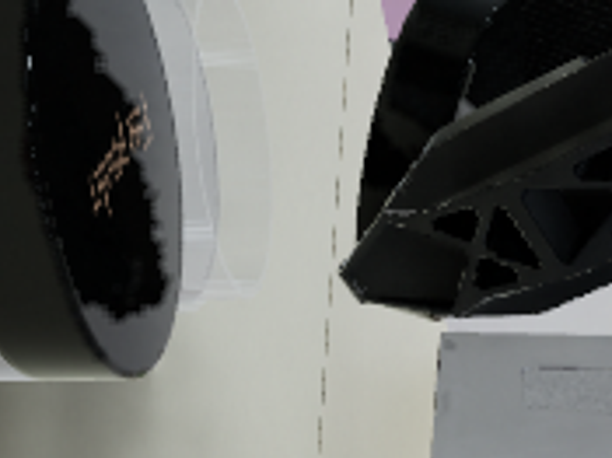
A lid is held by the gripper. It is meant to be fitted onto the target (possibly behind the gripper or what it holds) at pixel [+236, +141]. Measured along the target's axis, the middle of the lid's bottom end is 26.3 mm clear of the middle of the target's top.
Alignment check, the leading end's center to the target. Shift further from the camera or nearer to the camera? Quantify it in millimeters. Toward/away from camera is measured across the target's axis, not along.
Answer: Unclear from this view: probably between 13 mm nearer and 3 mm nearer. A closer look or another angle would help.

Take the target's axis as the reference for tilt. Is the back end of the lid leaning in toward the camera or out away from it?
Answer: toward

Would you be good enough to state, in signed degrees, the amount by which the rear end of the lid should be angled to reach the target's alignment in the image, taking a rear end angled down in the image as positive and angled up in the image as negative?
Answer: -16°

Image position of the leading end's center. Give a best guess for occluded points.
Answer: (410, 144)

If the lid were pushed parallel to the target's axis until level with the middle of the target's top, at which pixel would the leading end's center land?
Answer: (245, 146)
